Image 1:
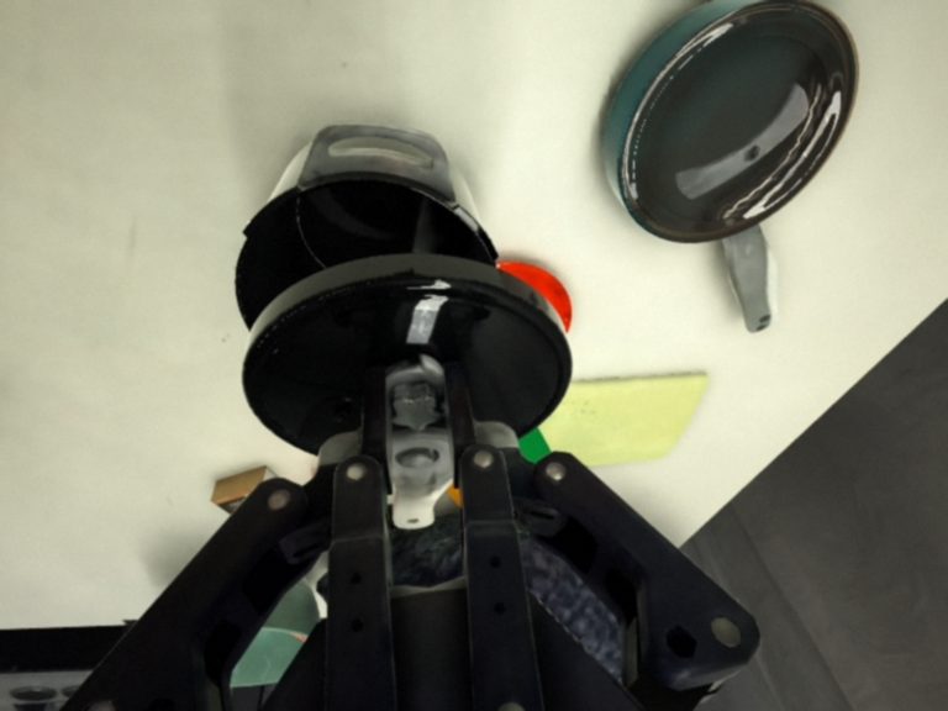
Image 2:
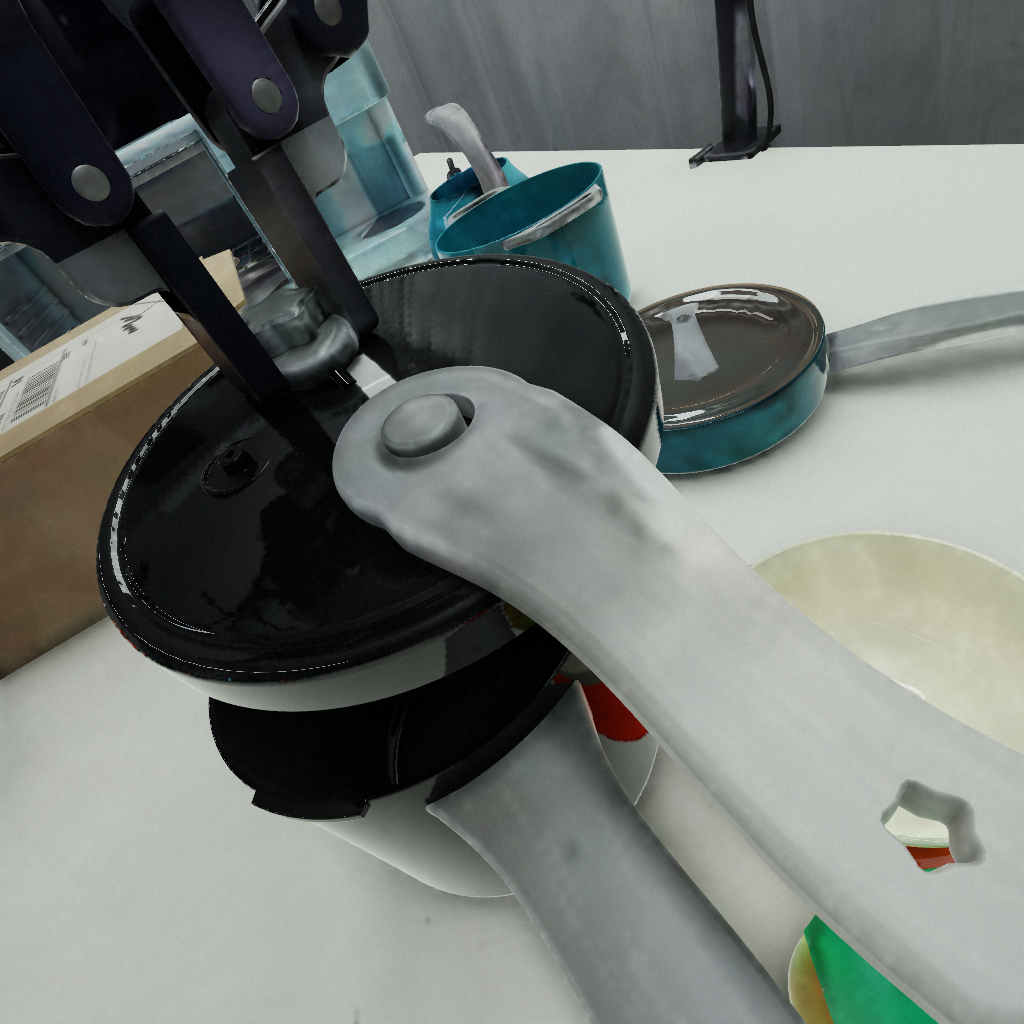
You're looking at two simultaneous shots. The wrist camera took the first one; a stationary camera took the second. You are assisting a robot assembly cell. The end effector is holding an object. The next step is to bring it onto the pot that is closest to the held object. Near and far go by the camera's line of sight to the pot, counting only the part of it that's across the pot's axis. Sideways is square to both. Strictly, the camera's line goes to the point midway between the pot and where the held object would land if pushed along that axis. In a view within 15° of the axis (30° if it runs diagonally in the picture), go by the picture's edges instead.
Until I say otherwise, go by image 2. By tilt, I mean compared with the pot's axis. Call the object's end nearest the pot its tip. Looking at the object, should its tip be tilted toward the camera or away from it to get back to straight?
toward
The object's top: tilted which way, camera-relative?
Toward the camera.
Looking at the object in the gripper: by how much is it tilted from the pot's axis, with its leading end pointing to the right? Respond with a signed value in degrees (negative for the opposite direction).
-1
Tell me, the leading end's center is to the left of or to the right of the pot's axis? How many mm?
17 mm right
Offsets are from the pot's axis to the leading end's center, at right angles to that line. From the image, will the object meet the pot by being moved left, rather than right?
Yes
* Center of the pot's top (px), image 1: [373, 306]
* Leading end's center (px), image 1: [414, 373]
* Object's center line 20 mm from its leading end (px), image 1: [416, 416]
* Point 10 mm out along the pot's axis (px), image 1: [373, 320]
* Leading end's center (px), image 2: [385, 447]
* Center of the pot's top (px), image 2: [396, 583]
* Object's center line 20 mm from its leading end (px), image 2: [343, 377]
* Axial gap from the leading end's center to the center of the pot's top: 37 mm
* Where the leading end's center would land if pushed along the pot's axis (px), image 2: [455, 552]
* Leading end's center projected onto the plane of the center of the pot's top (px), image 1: [411, 317]
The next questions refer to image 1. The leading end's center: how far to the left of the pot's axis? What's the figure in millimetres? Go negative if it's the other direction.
-17
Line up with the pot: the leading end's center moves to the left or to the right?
Left
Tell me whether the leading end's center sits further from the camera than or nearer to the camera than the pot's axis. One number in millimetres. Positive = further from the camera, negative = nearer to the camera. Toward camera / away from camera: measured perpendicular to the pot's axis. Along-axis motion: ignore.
+6
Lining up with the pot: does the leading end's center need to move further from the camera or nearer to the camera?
Nearer
